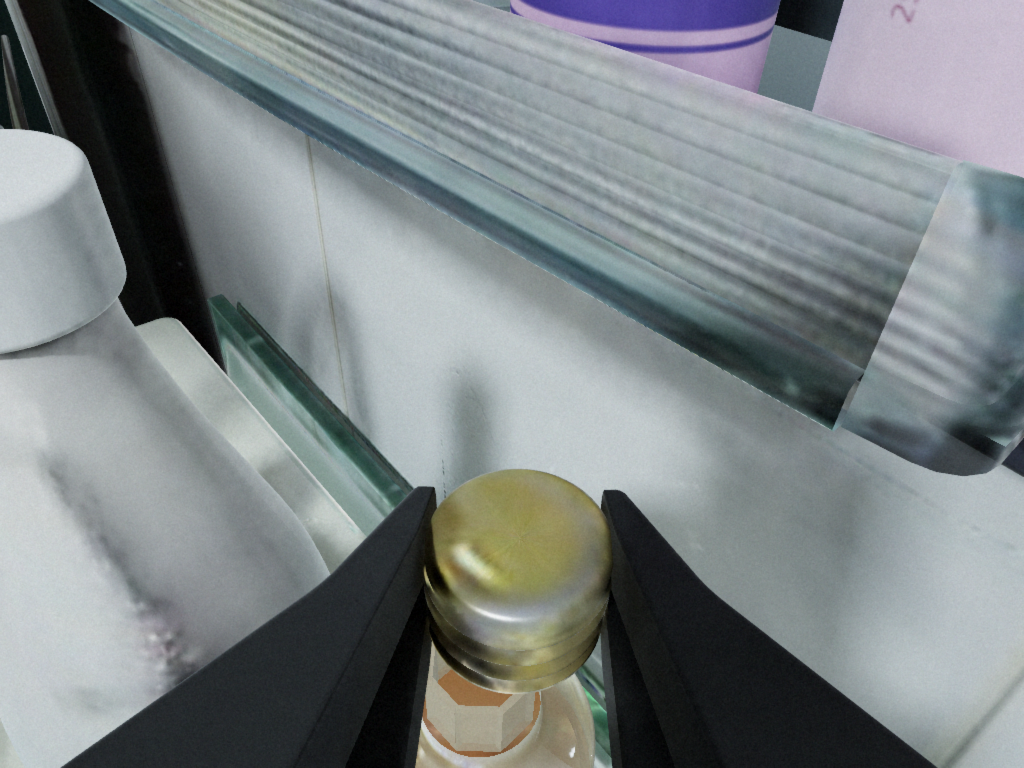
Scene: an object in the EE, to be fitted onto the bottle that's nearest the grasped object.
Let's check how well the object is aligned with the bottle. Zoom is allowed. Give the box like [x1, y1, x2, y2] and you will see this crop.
[300, 368, 700, 768]
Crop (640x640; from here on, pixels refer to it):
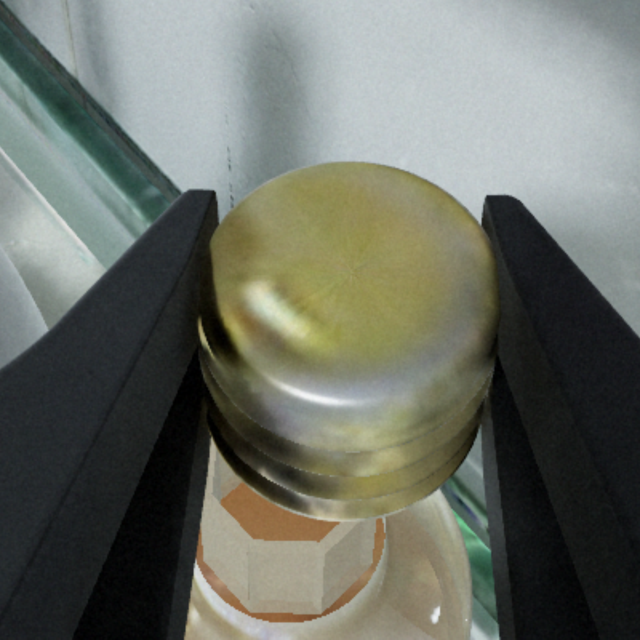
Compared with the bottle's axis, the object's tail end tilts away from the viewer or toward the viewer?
toward
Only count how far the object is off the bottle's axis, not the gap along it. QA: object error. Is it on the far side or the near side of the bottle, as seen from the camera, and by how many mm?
Near side, 6 mm
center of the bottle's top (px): [289, 467]
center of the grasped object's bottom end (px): [343, 382]
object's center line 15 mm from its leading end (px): [347, 291]
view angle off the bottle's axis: 29°
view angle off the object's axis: 29°
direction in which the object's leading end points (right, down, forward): [-0.02, 0.71, 0.70]
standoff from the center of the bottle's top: 27 mm
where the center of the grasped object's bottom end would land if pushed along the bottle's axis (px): [334, 523]
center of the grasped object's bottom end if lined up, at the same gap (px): [291, 323]
